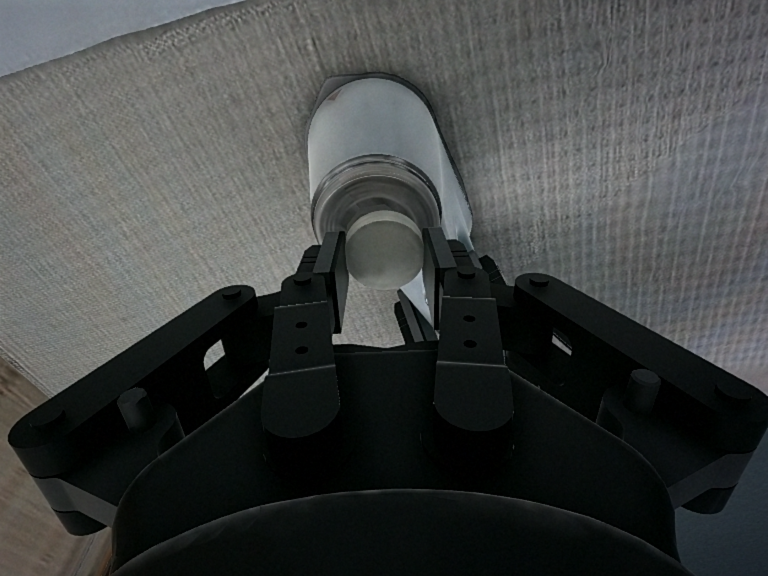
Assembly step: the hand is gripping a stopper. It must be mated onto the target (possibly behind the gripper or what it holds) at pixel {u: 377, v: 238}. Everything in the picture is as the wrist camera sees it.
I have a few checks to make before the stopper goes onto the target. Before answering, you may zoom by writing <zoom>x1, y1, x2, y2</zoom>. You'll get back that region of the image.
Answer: <zoom>300, 160, 440, 300</zoom>
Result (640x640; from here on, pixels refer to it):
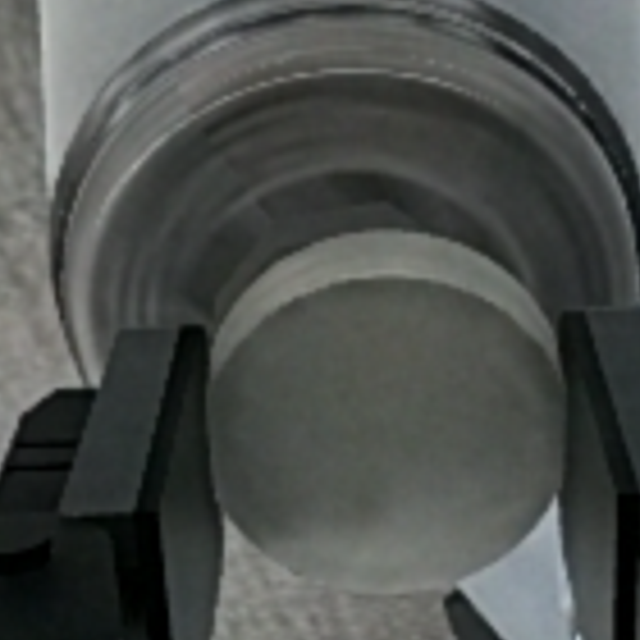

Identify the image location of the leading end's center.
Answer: x=385, y=396

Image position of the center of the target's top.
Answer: x=352, y=357

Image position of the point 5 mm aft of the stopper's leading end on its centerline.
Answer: x=386, y=425

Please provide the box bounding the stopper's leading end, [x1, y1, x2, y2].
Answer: [206, 230, 562, 545]

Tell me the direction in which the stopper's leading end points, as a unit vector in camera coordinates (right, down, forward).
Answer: [-0.02, -0.56, 0.83]

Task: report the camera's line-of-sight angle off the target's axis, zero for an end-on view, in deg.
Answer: 31°

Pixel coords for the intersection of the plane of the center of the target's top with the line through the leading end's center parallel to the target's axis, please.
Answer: x=382, y=352

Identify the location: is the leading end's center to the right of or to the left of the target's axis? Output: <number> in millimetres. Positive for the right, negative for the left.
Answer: 2.7

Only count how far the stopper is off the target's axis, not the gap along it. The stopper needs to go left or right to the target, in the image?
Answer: Left

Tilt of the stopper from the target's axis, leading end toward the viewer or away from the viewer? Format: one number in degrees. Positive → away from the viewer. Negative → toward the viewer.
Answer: 3

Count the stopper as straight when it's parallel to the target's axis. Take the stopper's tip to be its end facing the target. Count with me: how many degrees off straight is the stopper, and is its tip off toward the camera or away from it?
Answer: 3 degrees, away from the camera.

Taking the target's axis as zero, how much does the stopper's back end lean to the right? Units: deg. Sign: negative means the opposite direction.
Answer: 0
